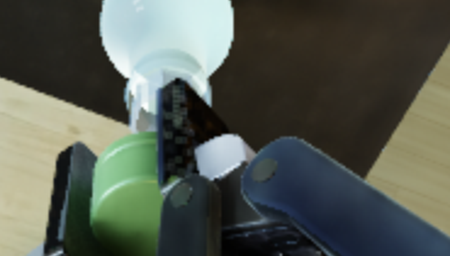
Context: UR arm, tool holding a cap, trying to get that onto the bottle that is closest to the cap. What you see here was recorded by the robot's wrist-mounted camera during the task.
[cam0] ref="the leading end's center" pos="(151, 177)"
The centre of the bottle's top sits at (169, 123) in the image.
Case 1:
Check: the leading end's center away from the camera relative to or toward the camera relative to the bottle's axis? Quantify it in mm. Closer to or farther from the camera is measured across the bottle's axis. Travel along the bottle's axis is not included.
Toward, 5.4 mm

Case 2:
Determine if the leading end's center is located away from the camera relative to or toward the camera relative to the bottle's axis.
Toward

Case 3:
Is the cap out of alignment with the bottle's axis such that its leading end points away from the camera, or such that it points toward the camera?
Toward
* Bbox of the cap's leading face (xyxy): [94, 131, 208, 220]
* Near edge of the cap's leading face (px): (150, 130)
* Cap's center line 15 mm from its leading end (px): (151, 222)
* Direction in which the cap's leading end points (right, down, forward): [0.04, -0.45, 0.89]
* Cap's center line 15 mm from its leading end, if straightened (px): (150, 216)
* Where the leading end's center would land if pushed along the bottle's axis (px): (152, 106)
